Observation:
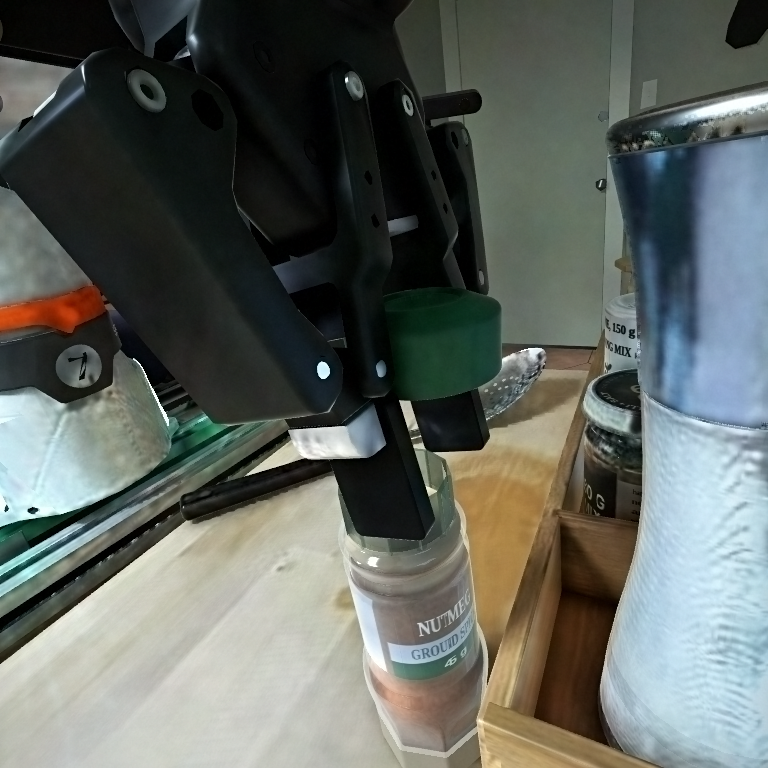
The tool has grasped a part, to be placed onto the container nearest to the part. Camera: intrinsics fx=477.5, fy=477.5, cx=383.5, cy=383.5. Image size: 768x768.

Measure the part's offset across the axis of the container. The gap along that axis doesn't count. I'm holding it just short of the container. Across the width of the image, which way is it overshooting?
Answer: To the right.
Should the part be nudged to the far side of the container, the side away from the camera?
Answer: Yes
